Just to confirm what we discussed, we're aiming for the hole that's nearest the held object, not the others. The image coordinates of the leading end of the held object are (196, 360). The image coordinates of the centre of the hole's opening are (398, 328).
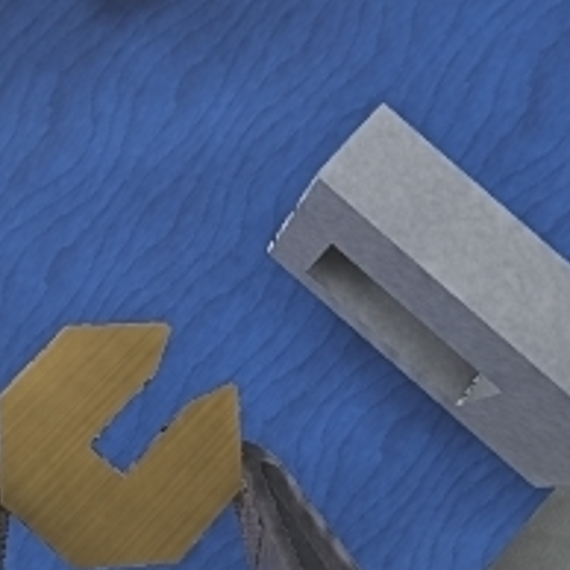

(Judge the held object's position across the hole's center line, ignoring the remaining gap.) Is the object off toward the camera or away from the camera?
toward the camera
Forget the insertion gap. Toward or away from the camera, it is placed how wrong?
Too much toward the camera
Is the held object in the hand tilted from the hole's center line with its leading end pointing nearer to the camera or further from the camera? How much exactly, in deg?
nearer, 5 deg
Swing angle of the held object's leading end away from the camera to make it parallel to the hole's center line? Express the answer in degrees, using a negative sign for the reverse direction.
5
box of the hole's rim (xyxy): [305, 242, 502, 405]
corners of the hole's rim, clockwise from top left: (331, 242), (502, 392), (457, 405), (305, 272)
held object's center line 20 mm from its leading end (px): (128, 435)
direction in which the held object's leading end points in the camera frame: [0.66, -0.74, 0.14]
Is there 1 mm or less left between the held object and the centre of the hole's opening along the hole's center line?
no
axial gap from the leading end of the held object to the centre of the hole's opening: 35.2 mm
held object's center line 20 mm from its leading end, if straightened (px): (128, 435)
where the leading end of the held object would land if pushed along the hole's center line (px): (303, 241)
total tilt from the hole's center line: 5 deg
